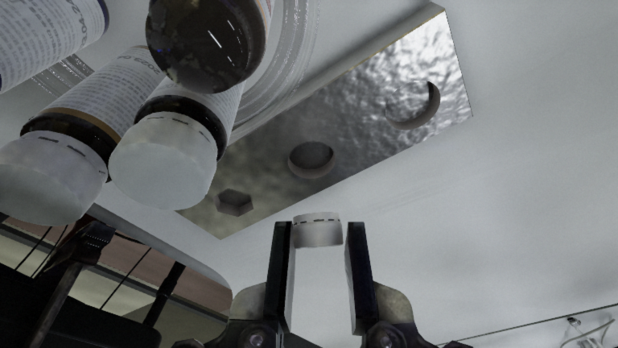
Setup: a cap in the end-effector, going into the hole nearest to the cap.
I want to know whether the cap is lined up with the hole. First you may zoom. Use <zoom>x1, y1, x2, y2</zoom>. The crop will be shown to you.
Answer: <zoom>240, 100, 400, 260</zoom>
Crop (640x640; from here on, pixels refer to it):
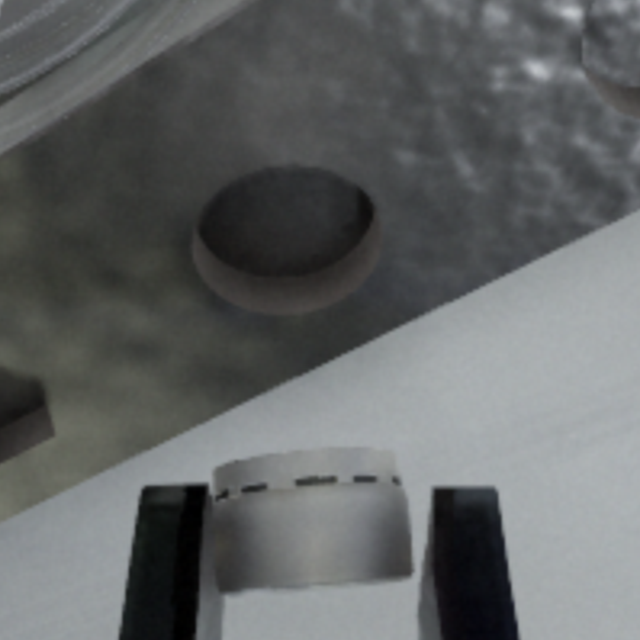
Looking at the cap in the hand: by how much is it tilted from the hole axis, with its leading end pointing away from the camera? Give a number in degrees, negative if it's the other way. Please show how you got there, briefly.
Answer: If it were straight, the cap would be seen about 51° from end-on
It's seen about 82° from end-on
Its tail end leans 82 - 51 = 31° further from the camera, so its leading end points nearer to the camera
So: -31
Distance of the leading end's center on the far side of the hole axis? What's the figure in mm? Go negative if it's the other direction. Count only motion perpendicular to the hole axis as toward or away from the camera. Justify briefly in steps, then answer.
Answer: Leading end at (304, 463), hole at (287, 244)
Gap along the axis ≈ 36.1 mm
Pushed straight in, it lands at (284, 257)
Its miss has a component of 12.3 px further from the camera
Scale that way ≈ 5.69 px/mm
Offset = 12.3 / 5.69 = 2.2 mm
So: 2.2
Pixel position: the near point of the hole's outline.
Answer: (279, 165)
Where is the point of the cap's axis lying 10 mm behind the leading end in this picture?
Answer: (313, 554)
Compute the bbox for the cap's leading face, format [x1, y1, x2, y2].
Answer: [212, 446, 397, 477]
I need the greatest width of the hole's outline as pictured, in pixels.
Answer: 191 px
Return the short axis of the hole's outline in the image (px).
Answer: 148 px
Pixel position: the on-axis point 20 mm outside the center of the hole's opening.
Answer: (298, 348)
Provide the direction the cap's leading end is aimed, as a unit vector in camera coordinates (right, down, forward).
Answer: [-0.09, -0.95, 0.29]
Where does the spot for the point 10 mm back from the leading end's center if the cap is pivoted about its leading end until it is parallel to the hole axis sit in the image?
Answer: (311, 537)
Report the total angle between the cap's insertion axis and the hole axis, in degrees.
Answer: 32°
